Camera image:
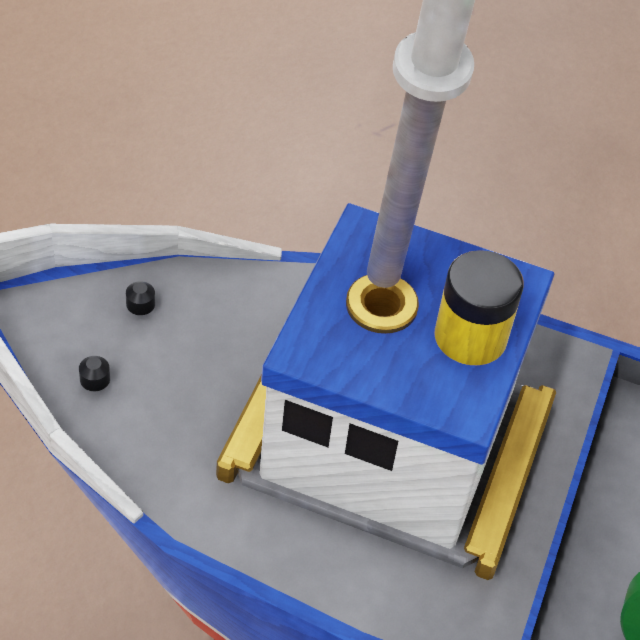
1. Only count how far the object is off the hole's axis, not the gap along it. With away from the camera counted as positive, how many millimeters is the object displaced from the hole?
3 mm
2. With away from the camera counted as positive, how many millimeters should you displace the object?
-3 mm
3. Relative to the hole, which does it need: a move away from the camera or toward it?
toward
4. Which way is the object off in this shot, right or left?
It's off to the left.
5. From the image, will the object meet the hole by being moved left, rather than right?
No
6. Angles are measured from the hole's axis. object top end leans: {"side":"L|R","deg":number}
{"side":"R","deg":2}
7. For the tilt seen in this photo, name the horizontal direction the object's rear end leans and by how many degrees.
Right, 2°
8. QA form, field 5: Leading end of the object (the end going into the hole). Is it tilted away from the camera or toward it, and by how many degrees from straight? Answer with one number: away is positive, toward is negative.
7°
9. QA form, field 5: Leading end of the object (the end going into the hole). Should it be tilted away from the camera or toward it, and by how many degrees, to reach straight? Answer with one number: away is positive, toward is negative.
-7°
